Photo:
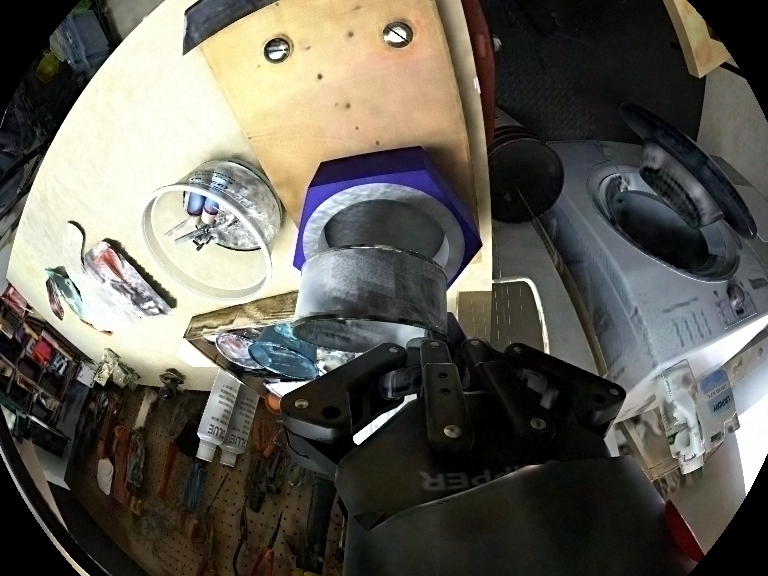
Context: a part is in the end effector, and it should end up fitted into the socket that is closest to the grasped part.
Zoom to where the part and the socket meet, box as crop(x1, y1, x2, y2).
crop(210, 140, 480, 410)
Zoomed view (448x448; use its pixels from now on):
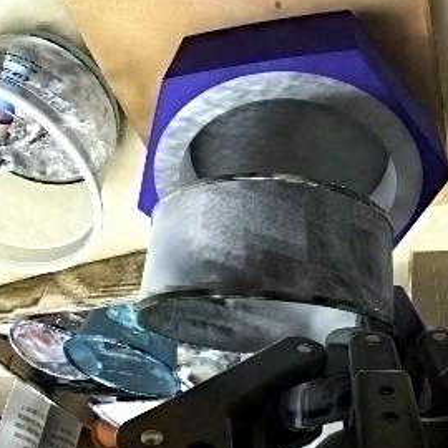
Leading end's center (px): x=272, y=234
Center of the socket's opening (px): x=287, y=191
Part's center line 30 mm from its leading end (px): x=265, y=318
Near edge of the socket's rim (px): x=294, y=97
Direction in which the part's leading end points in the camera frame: [0.06, -0.92, 0.39]
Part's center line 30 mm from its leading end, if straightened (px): x=266, y=305
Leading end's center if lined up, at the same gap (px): x=284, y=243
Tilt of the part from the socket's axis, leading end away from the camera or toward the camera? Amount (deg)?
Toward, 18.4°
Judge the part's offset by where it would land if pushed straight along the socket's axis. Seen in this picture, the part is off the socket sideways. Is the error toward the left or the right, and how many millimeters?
Toward the left, 4.5 mm
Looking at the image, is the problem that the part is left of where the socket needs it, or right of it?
It's left of it.
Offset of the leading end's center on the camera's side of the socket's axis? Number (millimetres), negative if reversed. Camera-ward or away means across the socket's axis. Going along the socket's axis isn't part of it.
4.2
